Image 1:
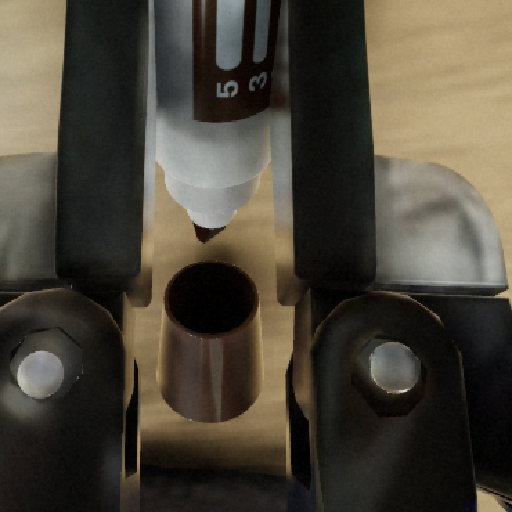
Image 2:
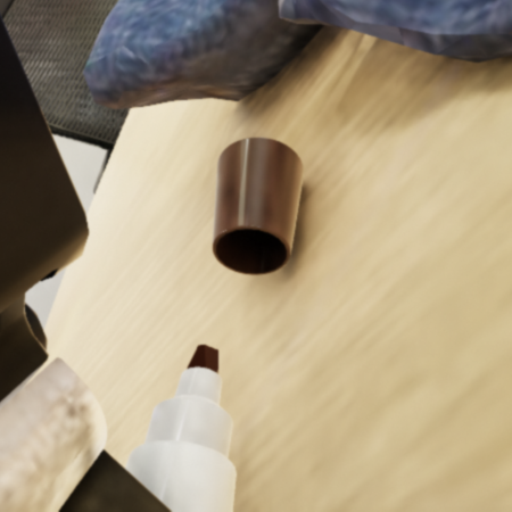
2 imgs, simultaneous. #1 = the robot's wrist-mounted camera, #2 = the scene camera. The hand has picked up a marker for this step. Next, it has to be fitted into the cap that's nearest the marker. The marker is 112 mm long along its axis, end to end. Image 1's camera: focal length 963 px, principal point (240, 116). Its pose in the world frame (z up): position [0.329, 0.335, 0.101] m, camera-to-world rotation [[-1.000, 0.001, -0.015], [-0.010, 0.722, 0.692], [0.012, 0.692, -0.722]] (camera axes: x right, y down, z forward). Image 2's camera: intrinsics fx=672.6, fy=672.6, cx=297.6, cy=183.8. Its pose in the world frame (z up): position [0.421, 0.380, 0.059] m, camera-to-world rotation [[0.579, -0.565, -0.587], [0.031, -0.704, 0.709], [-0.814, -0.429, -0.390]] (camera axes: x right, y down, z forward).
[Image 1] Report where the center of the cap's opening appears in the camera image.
(211, 297)
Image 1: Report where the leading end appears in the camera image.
(213, 235)
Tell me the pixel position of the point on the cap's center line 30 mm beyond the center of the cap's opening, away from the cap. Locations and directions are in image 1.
(213, 169)
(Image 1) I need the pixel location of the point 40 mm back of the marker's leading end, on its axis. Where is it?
(218, 20)
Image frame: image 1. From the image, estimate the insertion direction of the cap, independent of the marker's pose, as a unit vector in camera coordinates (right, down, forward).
[-0.03, 0.72, 0.69]
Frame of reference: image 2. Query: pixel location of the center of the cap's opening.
(251, 252)
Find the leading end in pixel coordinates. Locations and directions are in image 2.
(210, 344)
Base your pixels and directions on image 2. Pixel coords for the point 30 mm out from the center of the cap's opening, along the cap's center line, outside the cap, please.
(235, 396)
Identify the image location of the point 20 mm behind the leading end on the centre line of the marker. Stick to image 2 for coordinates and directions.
(185, 461)
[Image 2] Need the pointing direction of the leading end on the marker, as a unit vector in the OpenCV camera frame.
[0.09, -0.69, 0.71]
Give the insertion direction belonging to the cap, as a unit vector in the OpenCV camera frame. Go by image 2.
[0.04, -0.72, 0.70]
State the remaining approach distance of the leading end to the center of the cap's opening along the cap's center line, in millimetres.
22.5 mm
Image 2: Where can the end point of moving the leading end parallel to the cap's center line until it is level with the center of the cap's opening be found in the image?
(225, 240)
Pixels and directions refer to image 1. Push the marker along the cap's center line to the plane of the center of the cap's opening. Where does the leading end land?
(212, 327)
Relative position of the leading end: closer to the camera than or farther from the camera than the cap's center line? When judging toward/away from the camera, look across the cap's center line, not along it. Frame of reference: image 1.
Closer
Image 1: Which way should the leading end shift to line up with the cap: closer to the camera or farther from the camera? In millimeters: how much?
Farther, 5.7 mm
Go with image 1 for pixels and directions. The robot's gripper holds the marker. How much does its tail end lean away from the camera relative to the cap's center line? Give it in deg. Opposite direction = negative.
-3
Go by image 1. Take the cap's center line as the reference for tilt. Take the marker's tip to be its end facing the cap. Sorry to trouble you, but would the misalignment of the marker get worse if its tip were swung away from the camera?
Yes
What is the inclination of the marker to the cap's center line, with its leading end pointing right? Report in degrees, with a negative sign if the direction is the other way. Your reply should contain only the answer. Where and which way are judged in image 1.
0
